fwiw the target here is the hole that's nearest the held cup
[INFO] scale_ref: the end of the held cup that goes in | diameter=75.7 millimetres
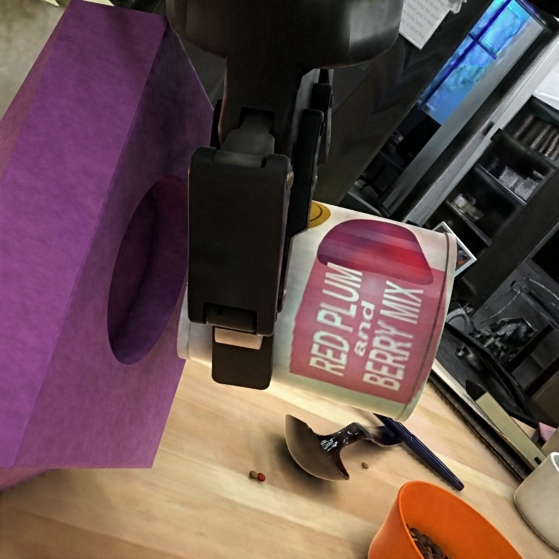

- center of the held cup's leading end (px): [205, 266]
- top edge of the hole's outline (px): [179, 176]
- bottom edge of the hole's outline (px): [129, 364]
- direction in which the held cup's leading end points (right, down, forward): [-0.96, -0.26, 0.05]
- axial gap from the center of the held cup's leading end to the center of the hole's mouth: 17 mm
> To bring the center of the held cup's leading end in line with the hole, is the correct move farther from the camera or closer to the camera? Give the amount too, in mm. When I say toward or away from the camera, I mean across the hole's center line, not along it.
closer, 10 mm
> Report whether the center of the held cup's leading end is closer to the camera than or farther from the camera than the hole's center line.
farther
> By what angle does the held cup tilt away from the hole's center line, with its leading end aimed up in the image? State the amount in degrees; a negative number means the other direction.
+0.6
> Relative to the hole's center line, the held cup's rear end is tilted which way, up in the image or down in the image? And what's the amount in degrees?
down, 0.6°
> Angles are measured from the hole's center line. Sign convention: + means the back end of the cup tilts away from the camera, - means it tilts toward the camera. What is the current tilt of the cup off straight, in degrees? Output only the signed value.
+8.7
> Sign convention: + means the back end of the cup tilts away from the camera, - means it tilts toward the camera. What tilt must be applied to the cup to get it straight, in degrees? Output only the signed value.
-8.7
